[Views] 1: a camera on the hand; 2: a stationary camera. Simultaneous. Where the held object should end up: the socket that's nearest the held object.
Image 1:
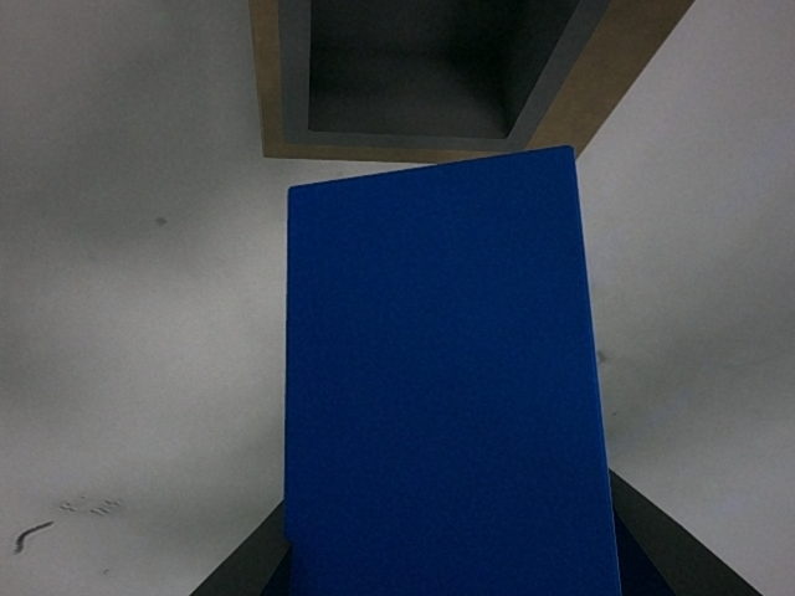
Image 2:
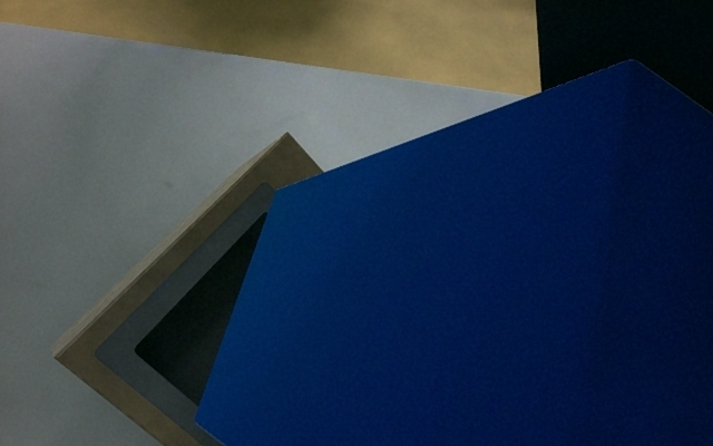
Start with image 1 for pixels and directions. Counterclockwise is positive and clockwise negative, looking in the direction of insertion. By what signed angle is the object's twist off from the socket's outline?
+23°

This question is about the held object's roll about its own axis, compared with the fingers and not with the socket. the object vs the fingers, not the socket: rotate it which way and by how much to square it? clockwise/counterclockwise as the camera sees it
clockwise, 10°

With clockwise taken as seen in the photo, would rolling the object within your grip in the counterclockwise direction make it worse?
Yes

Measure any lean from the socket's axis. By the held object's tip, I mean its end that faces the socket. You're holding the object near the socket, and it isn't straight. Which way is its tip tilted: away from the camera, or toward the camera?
toward

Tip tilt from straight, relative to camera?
3° toward the camera.

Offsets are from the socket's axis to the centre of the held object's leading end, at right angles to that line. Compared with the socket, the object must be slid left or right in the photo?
Left

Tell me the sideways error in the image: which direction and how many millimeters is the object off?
Right, 2.8 mm
